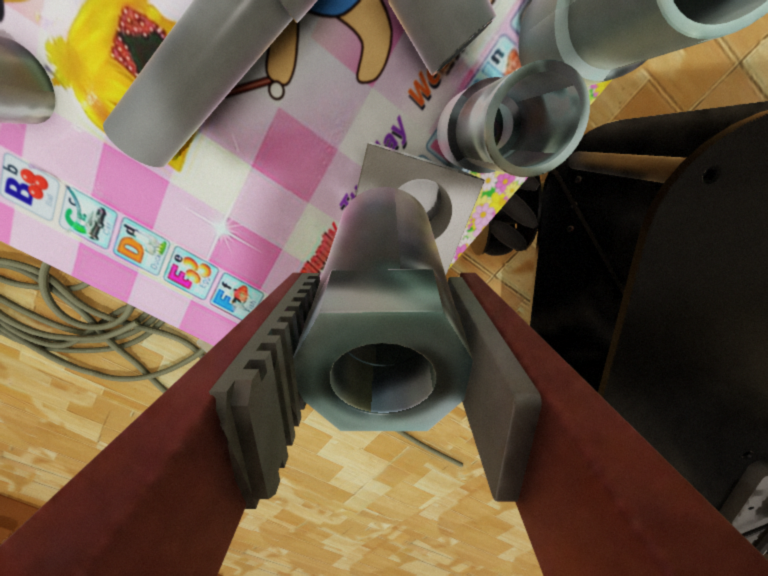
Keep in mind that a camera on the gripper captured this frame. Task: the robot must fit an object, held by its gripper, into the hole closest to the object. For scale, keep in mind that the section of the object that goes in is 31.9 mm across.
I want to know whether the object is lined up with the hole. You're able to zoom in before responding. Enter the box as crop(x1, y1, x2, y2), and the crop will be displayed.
crop(240, 20, 590, 370)
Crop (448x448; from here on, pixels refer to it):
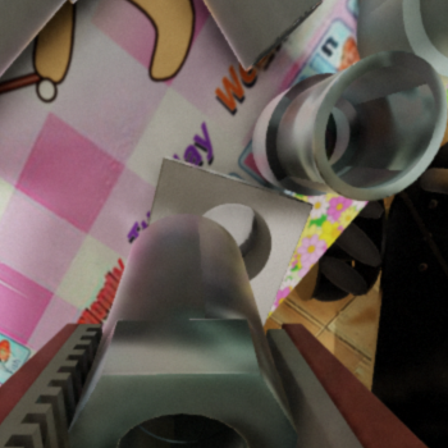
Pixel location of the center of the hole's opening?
(230, 247)
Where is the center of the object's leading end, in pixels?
(185, 272)
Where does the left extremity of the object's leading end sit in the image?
(127, 272)
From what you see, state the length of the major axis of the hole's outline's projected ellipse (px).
85 px
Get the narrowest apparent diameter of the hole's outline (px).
81 px
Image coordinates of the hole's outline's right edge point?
(271, 247)
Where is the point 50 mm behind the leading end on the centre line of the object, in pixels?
(183, 394)
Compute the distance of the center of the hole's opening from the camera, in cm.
16.9 cm
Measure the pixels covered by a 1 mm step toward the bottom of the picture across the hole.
2.4
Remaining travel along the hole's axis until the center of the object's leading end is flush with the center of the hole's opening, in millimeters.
Hard to tell from nearly end-on: about 51 to 68 mm. A look from the side would help.
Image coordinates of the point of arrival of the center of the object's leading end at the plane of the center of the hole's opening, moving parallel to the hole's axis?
(186, 232)
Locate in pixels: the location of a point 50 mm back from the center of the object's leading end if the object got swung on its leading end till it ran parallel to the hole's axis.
(182, 358)
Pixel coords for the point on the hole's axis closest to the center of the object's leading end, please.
(250, 292)
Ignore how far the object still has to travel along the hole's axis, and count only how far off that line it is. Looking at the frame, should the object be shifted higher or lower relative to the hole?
Lower
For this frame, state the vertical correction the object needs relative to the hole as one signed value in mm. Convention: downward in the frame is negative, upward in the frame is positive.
-6 mm
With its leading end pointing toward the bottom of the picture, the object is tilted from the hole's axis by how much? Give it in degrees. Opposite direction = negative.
-8
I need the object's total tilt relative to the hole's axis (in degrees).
8 degrees
